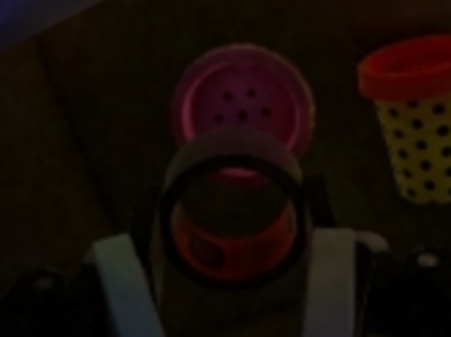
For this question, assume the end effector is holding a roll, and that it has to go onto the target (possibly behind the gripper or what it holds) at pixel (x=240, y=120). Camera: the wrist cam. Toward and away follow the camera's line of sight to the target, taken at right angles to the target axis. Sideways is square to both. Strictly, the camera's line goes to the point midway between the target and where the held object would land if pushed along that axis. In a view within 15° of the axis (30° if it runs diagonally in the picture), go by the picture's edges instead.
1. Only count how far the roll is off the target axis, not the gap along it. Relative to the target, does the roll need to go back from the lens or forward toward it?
Forward toward the lens, 19 mm.

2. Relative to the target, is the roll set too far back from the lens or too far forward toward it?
Too far back from the lens, 19 mm.

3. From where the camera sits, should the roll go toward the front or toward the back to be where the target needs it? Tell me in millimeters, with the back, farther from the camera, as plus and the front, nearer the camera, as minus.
-19 mm

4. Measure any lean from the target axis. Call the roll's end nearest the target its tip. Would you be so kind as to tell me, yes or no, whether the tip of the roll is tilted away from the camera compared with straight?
No

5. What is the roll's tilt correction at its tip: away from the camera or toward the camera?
The tip needs 3° away from the camera.

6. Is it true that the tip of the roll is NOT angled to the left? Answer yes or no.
no

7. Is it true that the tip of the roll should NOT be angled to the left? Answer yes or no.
yes
